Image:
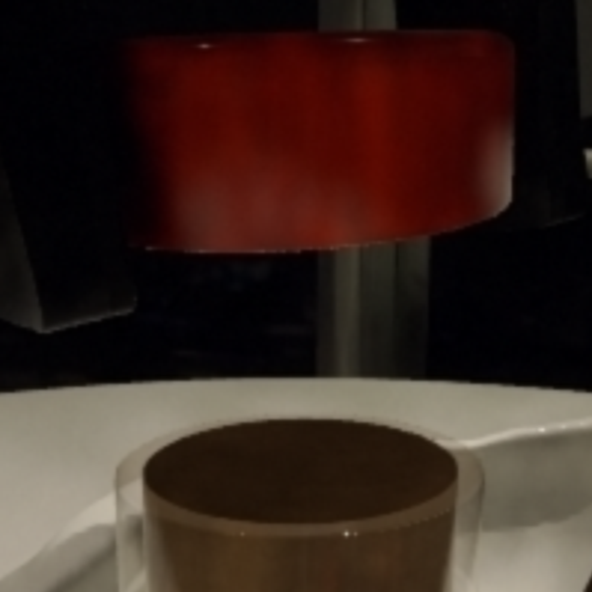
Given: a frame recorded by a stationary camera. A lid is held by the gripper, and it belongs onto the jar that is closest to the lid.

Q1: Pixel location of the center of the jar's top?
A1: [302, 459]

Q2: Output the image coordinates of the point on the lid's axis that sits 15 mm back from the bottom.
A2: [281, 42]

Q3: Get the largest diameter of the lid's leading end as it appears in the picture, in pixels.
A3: 452 px

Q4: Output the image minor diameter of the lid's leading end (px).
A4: 81 px

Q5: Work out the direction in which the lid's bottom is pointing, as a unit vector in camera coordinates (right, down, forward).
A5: [0.03, 0.94, 0.34]

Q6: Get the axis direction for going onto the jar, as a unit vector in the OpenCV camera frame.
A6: [-0.02, 0.99, 0.16]

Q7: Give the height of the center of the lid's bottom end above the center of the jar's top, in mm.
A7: 27 mm

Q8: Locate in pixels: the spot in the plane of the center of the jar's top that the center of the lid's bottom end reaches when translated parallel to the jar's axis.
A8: [288, 455]

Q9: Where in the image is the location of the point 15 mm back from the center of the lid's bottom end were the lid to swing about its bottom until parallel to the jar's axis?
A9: [290, 45]

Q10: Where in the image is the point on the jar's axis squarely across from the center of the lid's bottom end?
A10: [304, 200]

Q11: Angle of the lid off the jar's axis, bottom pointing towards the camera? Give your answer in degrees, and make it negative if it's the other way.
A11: -10

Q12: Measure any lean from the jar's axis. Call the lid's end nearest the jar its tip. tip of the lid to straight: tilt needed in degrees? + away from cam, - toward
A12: -10°

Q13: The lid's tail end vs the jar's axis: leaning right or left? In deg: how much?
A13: Left, 3°

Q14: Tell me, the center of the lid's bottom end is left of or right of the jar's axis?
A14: Left

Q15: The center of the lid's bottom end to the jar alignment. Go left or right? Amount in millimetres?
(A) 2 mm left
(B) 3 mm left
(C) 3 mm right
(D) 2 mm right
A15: D

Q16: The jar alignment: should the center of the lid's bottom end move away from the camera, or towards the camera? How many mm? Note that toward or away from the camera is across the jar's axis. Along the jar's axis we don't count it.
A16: Towards, 1 mm
